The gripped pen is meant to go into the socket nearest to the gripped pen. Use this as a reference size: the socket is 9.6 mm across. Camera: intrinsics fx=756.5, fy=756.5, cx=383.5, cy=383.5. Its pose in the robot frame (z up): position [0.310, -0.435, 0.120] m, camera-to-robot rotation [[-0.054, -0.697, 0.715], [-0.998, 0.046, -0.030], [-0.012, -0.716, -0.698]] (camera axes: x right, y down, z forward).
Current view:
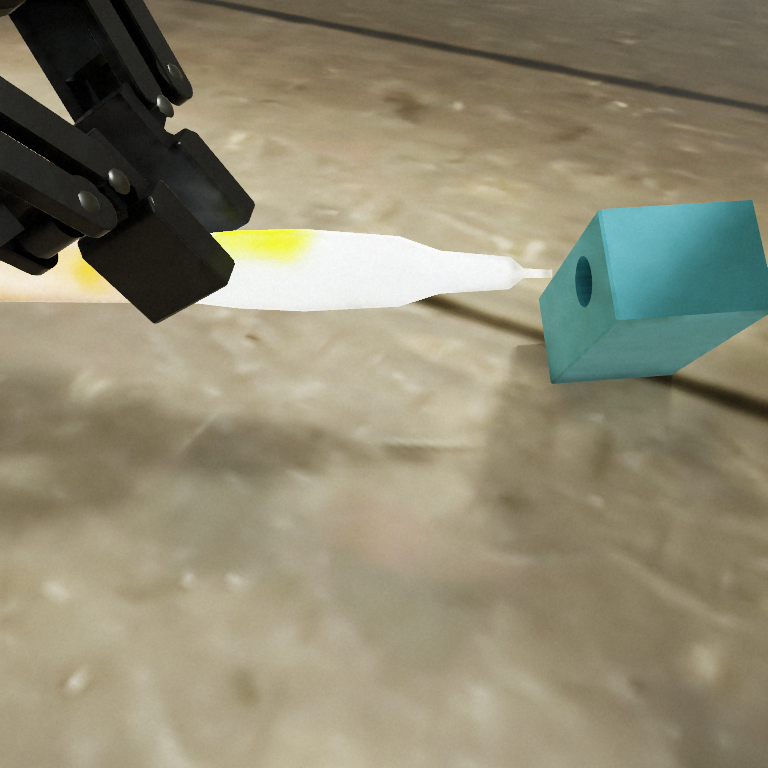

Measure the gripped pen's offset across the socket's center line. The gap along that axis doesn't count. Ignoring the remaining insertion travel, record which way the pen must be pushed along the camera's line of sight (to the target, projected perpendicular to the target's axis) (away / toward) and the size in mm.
Away, 1.4 mm
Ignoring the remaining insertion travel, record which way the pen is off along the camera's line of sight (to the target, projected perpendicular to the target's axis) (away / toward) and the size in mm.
Toward, 1.4 mm
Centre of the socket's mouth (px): (583,281)
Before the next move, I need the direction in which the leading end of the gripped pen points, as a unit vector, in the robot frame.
[-0.12, -0.99, 0.02]
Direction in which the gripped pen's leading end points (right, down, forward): [1.00, 0.02, -0.07]
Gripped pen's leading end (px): (551,273)
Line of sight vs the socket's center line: 72 degrees
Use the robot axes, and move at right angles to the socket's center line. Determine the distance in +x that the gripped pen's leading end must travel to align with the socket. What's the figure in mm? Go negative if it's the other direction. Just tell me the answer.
0.0
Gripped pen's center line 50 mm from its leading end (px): (286,270)
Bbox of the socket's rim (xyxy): [575, 256, 592, 307]
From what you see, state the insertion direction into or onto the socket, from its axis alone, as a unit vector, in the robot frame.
[0.04, -1.00, 0.00]
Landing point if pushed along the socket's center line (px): (585,271)
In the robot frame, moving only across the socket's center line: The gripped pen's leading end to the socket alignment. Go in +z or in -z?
-z
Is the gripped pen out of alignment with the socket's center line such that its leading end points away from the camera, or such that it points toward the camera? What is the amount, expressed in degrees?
Toward, 8 degrees
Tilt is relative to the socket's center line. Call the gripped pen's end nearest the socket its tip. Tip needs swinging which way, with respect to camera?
Away from the camera.
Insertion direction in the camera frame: [1.00, -0.07, 0.06]
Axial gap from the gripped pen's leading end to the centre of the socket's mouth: 6.4 mm
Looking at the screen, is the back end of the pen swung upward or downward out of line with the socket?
upward
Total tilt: 9 degrees
